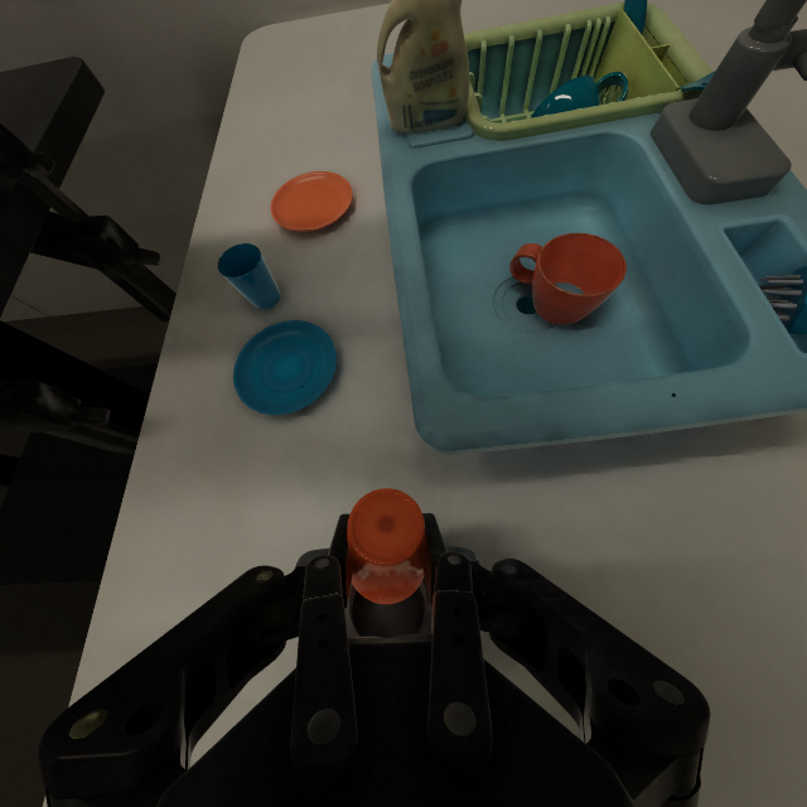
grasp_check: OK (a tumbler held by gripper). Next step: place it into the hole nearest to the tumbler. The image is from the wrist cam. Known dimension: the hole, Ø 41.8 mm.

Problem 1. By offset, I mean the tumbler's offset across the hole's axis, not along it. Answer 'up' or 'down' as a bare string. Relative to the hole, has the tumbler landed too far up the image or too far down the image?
up

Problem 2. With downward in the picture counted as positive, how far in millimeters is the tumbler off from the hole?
-15.4 mm

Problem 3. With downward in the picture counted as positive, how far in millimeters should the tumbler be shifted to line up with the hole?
+15.4 mm

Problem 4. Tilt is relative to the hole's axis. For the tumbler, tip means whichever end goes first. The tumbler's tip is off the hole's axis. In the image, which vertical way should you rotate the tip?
Down

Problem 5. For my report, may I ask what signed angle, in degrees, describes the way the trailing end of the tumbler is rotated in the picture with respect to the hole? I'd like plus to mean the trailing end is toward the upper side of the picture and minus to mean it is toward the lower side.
-2°

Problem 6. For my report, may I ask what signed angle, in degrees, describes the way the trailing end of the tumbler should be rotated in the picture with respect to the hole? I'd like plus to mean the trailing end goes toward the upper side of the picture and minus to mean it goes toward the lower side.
+2°
